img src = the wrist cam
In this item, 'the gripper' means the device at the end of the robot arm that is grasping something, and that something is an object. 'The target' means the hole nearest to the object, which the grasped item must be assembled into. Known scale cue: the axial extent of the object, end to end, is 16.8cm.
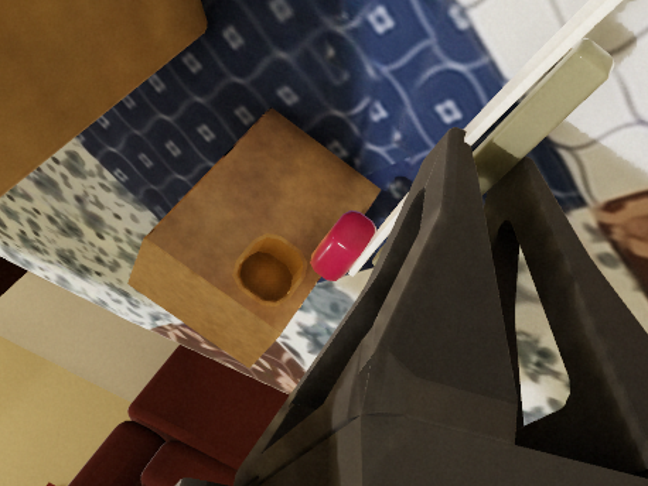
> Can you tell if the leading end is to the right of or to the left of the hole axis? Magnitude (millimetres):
Right, 15.5 mm

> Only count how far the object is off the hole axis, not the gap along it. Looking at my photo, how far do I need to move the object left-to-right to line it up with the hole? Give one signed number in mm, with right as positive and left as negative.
-15.5 mm

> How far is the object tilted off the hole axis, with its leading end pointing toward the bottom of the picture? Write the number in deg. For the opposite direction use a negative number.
0

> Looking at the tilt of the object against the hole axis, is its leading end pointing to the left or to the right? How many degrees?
Left, 1°

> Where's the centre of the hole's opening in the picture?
(271, 269)

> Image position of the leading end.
(330, 260)

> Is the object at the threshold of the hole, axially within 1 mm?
No

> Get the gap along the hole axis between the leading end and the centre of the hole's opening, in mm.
7.2 mm

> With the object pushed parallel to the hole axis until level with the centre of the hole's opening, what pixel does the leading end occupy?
(322, 269)
